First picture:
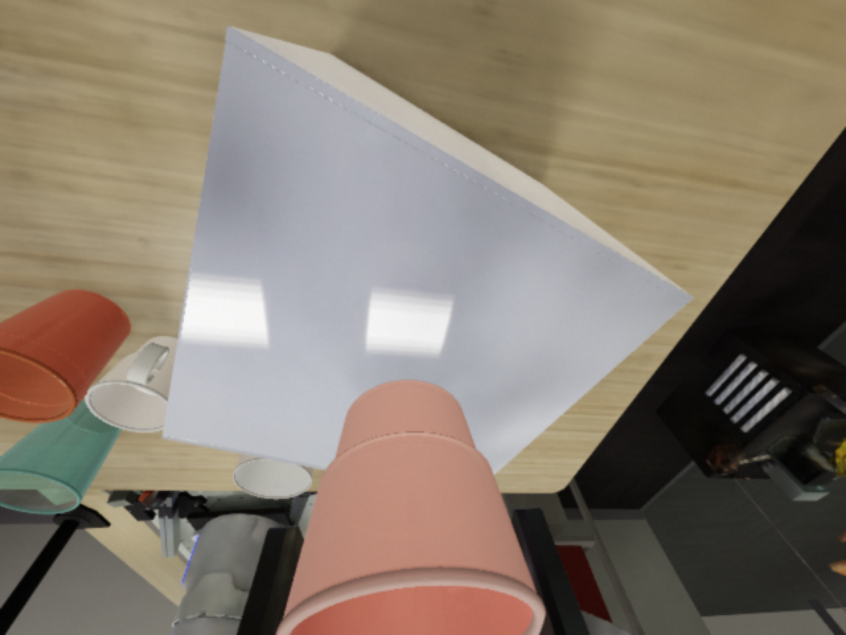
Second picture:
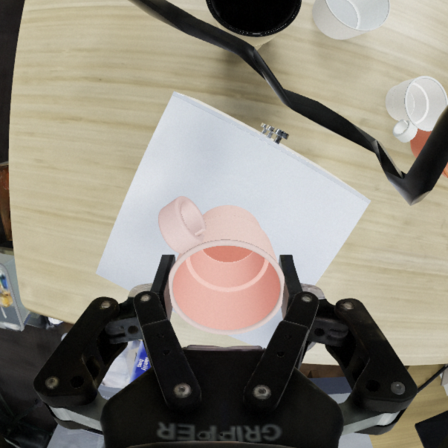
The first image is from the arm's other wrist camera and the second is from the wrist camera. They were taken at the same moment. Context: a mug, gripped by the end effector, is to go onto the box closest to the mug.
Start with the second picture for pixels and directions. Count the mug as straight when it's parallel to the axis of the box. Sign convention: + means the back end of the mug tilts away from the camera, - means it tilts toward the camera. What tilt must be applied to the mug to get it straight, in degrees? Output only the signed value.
-5
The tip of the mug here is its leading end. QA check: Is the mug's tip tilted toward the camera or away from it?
The tip is tilted 5° toward the camera.
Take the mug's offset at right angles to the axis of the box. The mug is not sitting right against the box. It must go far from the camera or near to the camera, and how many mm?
Far from the camera, by 11 mm.
